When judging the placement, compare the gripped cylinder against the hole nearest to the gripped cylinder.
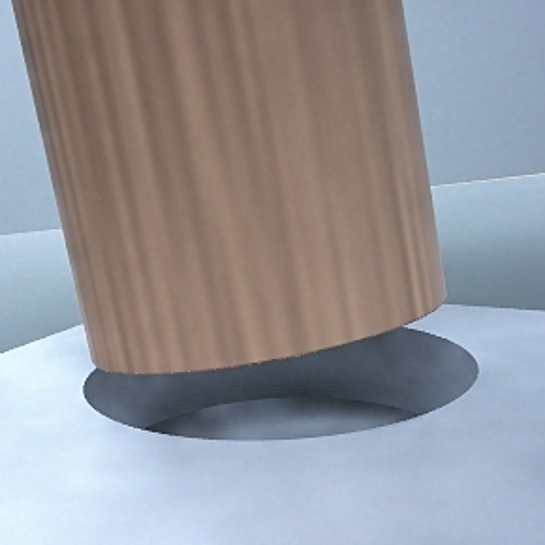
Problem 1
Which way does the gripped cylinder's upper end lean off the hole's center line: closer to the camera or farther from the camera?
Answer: farther
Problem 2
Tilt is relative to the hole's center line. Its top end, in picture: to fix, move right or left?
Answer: right
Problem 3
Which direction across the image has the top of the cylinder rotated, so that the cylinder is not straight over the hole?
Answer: Left
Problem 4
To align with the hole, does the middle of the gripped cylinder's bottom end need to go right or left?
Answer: right
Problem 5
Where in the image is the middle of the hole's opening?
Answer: (277, 368)
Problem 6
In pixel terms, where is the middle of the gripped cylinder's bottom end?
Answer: (267, 325)
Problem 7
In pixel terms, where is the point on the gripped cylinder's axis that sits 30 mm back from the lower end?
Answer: (220, 78)
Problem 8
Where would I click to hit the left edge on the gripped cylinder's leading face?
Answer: (95, 356)
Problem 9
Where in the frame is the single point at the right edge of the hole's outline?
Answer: (474, 357)
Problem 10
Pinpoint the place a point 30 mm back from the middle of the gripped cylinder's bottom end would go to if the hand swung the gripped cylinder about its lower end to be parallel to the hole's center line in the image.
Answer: (252, 72)
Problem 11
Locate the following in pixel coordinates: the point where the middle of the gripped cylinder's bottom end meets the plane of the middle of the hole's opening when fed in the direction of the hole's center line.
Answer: (269, 369)
